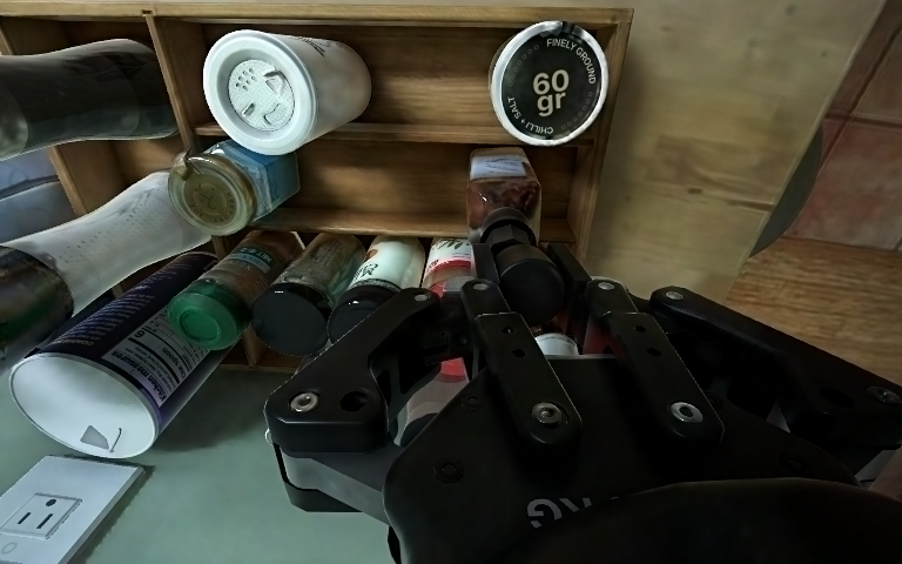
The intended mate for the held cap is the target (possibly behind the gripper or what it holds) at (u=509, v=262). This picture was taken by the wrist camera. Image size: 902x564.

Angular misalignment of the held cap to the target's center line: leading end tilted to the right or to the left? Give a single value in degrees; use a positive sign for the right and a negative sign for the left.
-7
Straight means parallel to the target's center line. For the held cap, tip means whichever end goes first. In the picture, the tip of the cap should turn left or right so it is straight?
right
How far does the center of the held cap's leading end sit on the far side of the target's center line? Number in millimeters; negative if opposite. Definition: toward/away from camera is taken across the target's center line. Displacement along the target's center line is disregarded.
2.1
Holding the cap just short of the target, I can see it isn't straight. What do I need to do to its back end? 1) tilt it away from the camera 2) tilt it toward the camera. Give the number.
1
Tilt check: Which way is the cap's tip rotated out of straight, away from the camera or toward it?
The tip is rotated 7° away from the camera.
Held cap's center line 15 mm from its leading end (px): [527, 289]
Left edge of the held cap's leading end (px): [487, 282]
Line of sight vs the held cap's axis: 23°
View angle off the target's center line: 27°
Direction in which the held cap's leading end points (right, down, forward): [-0.03, -0.36, 0.93]
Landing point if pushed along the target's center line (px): [517, 265]
